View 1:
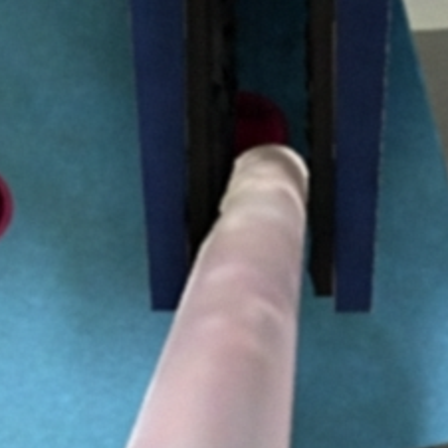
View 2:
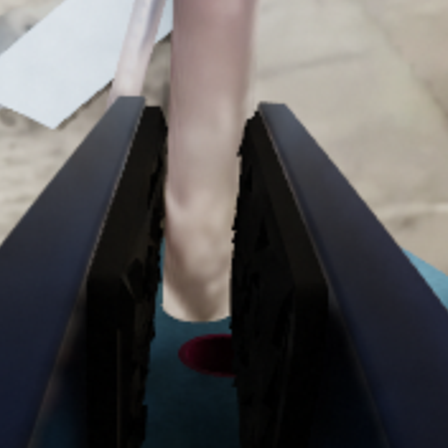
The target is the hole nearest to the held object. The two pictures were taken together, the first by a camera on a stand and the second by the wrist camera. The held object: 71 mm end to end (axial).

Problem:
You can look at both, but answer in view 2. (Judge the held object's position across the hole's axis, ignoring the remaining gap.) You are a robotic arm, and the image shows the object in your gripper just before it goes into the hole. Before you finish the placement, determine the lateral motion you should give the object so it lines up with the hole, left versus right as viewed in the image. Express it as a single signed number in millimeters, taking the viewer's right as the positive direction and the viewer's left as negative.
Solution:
+4.5 mm
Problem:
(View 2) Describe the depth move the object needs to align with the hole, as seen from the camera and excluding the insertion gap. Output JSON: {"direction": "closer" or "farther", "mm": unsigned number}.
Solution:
{"direction": "closer", "mm": 3.3}
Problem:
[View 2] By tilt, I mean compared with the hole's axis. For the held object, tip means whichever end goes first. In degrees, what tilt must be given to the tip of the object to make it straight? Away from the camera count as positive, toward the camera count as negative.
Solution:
-8°
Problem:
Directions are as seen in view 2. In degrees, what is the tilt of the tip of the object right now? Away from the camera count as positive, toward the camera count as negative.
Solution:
+8°
